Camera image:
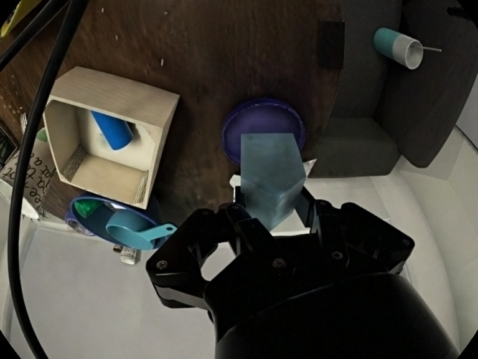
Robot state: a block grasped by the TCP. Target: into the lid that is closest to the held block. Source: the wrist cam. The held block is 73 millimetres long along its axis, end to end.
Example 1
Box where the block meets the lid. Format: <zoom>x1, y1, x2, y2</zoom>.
<zoom>160, 50, 370, 260</zoom>
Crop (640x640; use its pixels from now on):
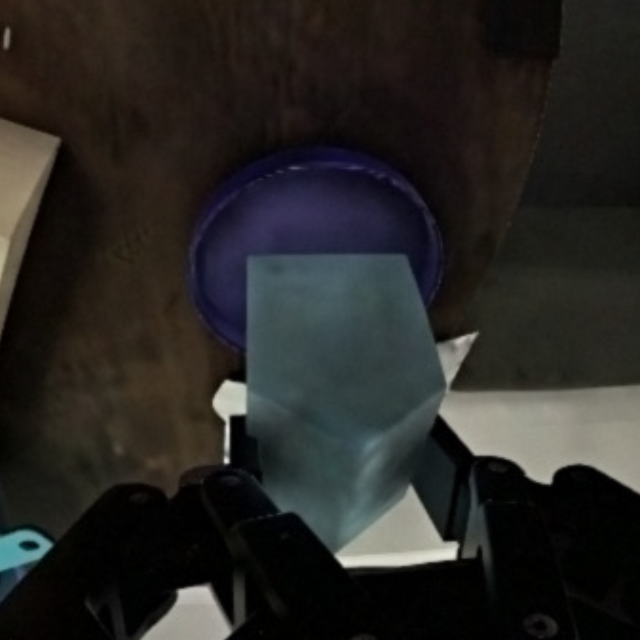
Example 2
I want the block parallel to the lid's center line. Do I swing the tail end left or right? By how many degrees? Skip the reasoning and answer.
0°
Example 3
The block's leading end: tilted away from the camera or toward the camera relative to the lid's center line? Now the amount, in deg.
0°
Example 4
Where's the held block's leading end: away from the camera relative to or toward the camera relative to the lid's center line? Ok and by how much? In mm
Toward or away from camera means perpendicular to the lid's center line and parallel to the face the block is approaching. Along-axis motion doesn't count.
toward, 4.8 mm
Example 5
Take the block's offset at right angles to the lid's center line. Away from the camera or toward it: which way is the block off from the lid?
toward
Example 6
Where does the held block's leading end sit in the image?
(321, 314)
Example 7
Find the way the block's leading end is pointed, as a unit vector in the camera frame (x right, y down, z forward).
[-0.03, -0.76, 0.65]
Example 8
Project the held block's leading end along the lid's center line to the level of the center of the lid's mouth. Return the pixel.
(312, 269)
